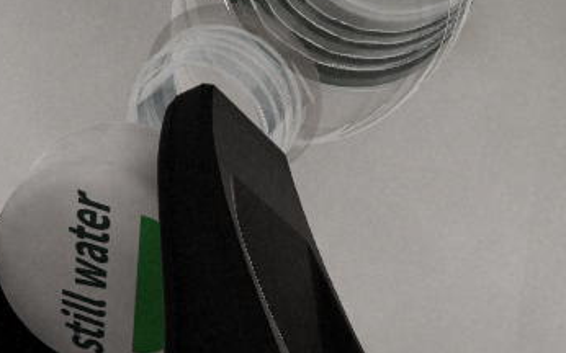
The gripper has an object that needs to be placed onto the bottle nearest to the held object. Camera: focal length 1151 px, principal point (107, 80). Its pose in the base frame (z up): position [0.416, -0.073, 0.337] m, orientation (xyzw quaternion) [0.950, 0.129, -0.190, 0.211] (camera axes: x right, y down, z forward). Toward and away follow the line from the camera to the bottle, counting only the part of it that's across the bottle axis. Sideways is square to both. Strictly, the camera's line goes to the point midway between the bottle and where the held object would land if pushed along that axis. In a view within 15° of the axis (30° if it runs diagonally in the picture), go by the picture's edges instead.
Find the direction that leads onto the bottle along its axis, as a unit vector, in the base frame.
[0.00, 0.00, -1.00]
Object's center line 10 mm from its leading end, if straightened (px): (101, 264)

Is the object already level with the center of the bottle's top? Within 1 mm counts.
No
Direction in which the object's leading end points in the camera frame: [0.32, -0.40, 0.86]
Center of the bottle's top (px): (195, 131)

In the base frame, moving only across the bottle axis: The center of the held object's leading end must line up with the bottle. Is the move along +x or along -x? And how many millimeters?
4 mm -x
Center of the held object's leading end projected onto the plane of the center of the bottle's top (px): (223, 122)

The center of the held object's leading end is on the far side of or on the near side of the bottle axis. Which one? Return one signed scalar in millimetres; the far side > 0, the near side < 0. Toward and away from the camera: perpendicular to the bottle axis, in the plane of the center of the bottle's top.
-5

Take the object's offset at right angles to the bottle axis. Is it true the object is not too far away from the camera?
Yes

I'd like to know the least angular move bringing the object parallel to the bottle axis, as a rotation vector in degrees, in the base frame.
[-1, -6, 0]

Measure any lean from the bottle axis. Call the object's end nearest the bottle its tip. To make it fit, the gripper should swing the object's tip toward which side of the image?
Right

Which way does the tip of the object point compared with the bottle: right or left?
Left
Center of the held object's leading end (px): (133, 227)

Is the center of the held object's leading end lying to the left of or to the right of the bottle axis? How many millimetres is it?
2 mm right
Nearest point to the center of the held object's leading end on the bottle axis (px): (100, 236)
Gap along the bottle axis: 36 mm
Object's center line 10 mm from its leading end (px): (109, 267)
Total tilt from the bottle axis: 6 deg
